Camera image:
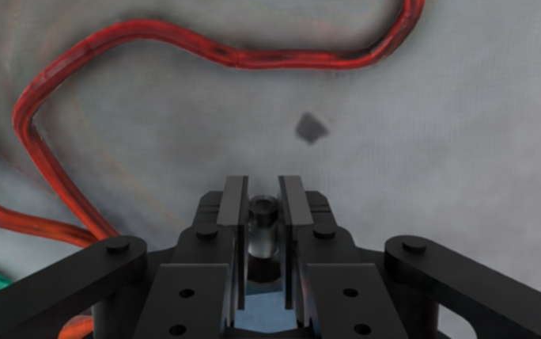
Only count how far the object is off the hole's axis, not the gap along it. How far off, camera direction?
5 mm too far from the camera.
